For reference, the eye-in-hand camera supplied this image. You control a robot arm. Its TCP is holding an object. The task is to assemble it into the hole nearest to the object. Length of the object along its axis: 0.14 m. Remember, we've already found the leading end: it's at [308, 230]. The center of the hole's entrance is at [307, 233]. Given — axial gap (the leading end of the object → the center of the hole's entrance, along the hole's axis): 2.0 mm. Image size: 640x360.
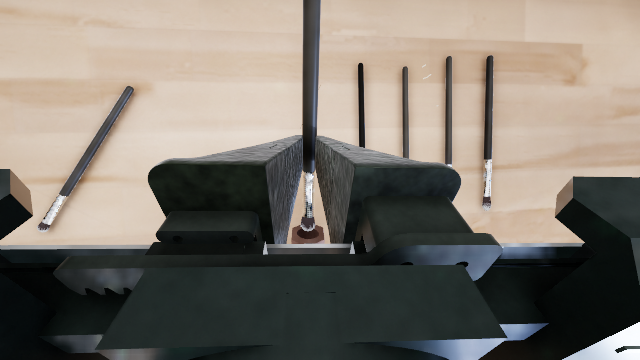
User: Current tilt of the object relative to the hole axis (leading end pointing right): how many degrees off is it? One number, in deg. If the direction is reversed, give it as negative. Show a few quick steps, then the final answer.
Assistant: Leading end at [308, 230]
50 mm back along its center line: [308, 173]
If it were straight, that would be at [308, 167]
The difference has a component of 0.2 px right
At about 1.64 px/mm, that's 0.2 / 1.64 = 0.1 mm
Its tail end leans asin(0.1 / 50) = 0° that way
So: 0
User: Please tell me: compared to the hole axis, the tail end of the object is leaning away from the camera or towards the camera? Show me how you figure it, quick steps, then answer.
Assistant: If it were straight, the object would be seen about 50° from end-on
It's seen about 41° from end-on
Its tail end leans 50 - 41 = 9° towards the camera, so its leading end points away from the camera
So: towards
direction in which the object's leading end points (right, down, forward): [-0.04, 0.81, 0.59]
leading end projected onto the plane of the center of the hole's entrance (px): [308, 232]
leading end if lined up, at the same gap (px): [307, 231]
